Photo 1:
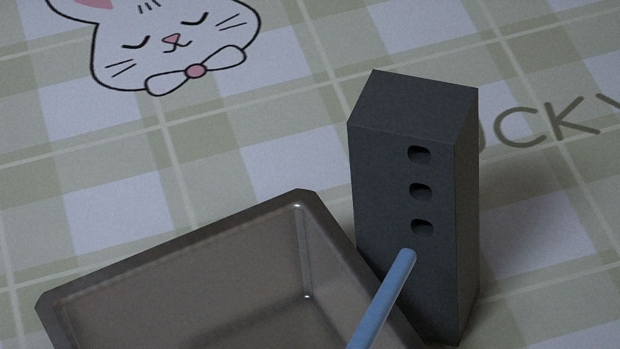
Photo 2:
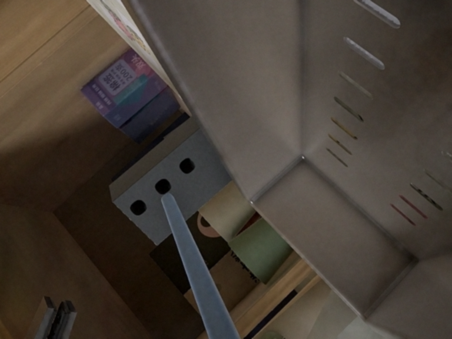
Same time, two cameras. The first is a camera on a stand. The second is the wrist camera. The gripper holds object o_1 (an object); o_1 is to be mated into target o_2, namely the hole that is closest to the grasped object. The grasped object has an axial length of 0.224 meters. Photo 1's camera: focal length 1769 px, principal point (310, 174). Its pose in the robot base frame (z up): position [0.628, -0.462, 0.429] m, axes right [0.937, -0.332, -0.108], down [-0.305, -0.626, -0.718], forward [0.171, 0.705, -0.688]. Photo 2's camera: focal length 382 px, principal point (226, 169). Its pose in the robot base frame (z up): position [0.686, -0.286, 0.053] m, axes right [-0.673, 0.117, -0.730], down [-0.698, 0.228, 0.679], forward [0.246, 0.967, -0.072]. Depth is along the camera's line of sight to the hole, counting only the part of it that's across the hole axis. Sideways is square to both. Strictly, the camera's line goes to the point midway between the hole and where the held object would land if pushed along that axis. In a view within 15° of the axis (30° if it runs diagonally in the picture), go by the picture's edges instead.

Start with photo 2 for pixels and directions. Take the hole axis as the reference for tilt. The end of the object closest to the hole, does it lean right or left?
It leans right.

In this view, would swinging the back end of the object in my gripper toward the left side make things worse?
Yes

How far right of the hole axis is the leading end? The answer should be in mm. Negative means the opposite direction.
-1.0

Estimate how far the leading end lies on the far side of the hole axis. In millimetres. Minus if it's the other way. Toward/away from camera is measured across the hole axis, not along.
-4.0

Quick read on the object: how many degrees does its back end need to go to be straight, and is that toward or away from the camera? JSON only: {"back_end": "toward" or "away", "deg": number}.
{"back_end": "toward", "deg": 3}
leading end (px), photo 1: (409, 252)
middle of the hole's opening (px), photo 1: (420, 192)
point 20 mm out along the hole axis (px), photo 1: (399, 240)
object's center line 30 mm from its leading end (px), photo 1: (371, 324)
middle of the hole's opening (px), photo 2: (163, 186)
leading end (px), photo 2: (167, 198)
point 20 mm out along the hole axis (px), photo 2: (171, 201)
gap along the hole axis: 24.1 mm
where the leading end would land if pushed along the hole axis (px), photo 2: (157, 180)
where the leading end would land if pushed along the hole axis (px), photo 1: (434, 194)

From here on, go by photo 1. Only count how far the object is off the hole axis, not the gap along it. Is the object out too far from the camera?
No

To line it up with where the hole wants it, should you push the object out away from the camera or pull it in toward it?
Push out

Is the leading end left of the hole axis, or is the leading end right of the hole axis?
right

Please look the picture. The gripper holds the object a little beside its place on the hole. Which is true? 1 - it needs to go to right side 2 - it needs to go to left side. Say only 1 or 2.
2

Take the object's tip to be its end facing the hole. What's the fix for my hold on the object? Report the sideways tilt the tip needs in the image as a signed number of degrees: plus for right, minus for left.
-4°

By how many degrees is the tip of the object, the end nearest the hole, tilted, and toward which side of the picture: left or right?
4° to the right
